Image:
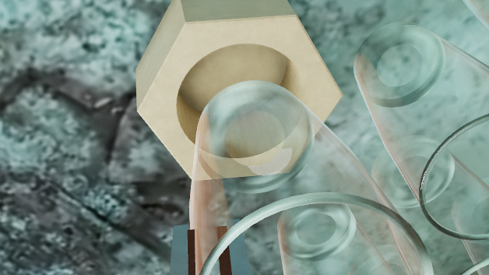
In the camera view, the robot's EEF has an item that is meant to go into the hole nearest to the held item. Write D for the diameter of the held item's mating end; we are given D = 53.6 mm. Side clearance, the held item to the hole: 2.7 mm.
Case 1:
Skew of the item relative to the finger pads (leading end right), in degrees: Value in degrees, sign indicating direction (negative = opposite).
-3
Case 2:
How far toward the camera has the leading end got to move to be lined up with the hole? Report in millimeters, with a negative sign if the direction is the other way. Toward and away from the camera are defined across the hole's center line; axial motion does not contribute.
-5
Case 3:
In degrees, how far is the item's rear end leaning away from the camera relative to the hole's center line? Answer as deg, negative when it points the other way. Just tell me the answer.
-8
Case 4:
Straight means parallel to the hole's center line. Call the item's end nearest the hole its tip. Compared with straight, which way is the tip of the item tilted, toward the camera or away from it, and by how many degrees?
Away from the camera, 8°
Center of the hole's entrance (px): (241, 103)
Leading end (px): (252, 132)
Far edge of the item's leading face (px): (267, 179)
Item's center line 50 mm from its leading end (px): (275, 192)
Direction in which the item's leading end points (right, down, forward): [-0.07, -0.36, 0.93]
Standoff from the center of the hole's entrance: 33 mm
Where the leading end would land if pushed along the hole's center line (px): (239, 94)
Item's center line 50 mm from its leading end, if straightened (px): (278, 210)
